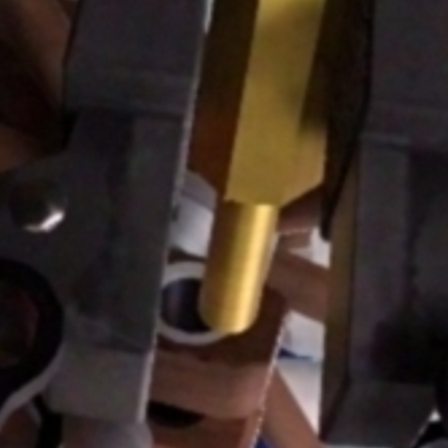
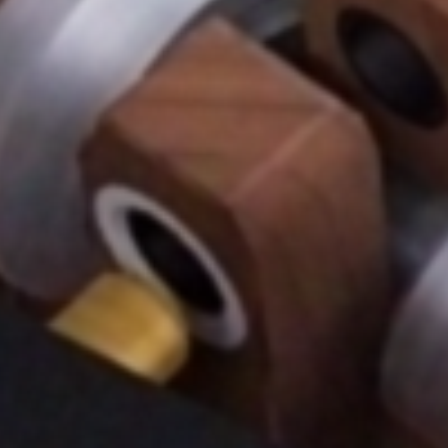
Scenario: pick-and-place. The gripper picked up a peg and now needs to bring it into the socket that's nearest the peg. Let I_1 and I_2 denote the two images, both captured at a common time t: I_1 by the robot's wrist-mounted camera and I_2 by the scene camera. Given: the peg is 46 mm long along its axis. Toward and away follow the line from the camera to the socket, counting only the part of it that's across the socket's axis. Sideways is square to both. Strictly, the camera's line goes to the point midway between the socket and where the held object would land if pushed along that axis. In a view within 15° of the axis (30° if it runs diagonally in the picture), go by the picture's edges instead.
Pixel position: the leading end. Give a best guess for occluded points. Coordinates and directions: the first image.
(226, 314)

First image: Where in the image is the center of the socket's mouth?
(192, 303)

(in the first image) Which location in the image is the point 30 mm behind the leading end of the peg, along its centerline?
(274, 61)

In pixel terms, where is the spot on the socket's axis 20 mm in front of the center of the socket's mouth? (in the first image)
(213, 143)

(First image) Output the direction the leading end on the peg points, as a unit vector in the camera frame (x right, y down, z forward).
[-0.16, 0.73, 0.67]

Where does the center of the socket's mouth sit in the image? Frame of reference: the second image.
(172, 266)

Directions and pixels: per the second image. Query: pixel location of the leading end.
(157, 305)

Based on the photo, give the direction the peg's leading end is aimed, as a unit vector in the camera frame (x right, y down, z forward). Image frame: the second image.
[0.62, -0.60, 0.51]

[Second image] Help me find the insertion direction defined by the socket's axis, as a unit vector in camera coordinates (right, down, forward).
[0.64, -0.60, 0.48]

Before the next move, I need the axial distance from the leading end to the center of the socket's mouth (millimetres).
3.2 mm

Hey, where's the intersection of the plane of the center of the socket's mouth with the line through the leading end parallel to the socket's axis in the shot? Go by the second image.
(210, 256)

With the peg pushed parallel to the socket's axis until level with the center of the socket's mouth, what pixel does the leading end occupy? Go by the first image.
(222, 337)

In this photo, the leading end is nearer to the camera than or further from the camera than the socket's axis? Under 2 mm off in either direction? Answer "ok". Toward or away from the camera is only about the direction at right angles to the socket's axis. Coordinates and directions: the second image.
nearer

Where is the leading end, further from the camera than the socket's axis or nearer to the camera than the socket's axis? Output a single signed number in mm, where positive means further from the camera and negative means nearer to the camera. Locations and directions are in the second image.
-4.4

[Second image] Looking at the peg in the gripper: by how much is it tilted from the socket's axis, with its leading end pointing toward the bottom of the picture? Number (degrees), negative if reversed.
-1

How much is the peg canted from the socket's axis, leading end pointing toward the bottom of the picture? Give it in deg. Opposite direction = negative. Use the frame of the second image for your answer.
-1

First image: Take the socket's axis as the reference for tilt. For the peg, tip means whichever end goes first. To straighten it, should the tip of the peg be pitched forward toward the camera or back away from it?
The tip should be pitched forward toward the camera.
